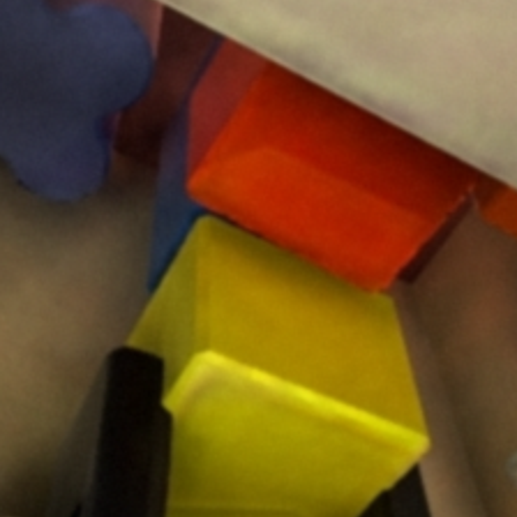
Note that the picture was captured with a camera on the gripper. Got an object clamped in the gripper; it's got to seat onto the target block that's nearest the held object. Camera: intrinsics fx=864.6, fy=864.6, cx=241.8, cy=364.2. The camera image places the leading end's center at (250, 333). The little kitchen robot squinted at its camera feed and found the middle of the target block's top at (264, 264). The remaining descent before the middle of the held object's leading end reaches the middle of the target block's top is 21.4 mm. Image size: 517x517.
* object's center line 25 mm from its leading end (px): (256, 465)
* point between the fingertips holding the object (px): (238, 441)
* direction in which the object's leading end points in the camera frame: [-0.02, -0.66, 0.75]
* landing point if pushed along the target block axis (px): (245, 252)
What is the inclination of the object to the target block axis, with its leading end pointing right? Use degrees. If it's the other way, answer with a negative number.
0.5
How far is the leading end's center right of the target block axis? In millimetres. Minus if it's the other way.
-3
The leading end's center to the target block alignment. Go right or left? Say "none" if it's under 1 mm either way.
right
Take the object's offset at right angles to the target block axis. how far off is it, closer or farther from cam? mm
closer, 2 mm
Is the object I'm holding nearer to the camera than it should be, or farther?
It's nearer than it should be.
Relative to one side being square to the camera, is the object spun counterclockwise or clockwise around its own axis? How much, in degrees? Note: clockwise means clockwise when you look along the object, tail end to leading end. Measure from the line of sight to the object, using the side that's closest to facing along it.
clockwise, 30.9 degrees
